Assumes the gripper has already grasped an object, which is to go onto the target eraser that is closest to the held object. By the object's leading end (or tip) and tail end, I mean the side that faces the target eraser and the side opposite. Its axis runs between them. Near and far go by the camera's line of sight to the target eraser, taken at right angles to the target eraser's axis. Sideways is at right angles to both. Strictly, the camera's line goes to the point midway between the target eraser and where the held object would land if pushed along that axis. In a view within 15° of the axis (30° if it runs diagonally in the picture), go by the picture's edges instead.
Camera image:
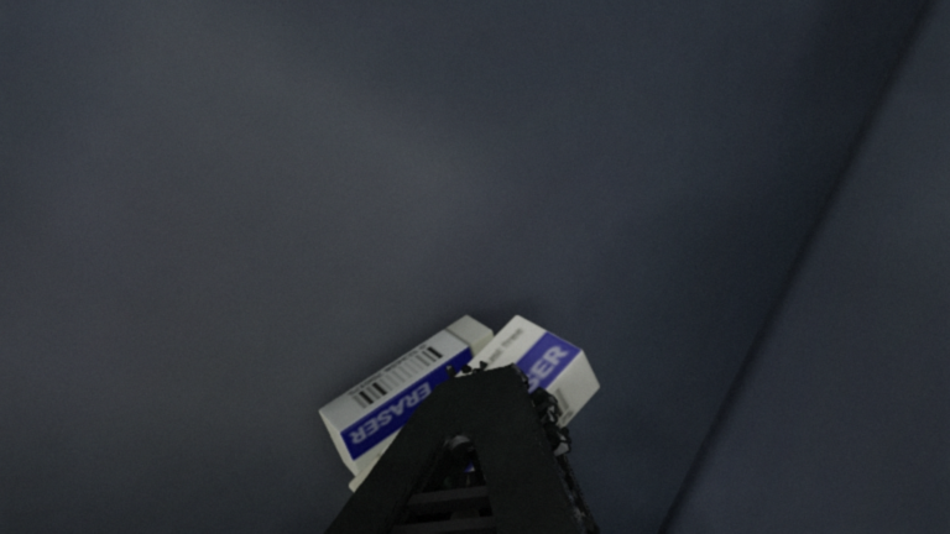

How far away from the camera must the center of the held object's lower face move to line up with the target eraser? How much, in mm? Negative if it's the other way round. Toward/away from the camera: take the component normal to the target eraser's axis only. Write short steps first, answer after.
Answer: Leading end at (448, 411), target eraser at (430, 406)
Gap along the axis ≈ 25.5 mm
Pushed straight on, it lands at (379, 354)
Its miss has a component of 72.2 px closer to the camera
Scale that way ≈ 3.47 px/mm
Offset = 72.2 / 3.47 = 20.8 mm
=> 20.8
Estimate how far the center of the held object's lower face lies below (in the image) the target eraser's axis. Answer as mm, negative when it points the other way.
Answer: -1.5
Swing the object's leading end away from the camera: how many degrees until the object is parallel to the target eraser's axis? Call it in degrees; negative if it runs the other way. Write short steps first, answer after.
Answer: Leading end at (448, 411)
10 mm back along its center line: (482, 438)
If it were straight, that would be at (481, 438)
The difference has a component of 0.9 px farther from the camera
At about 3.95 px/mm, that's 0.9 / 3.95 = 0.2 mm
Its tail end leans asin(0.2 / 10) = 1° that way, so its leading end points closer to the camera
=> 1
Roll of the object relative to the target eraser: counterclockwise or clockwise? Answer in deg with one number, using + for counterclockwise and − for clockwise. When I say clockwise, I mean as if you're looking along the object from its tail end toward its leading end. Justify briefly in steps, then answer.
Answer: Across its leading end, its midline runs from (362, 499) to (526, 331)
Matched to the target eraser, that would run from (350, 483) to (533, 349)
So it's rolled about 13° counterclockwise
=> 13
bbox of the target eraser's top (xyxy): [337, 328, 509, 488]
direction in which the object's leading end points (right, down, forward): [-0.61, -0.30, 0.74]
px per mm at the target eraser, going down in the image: 4.5
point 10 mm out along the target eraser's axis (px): (455, 427)
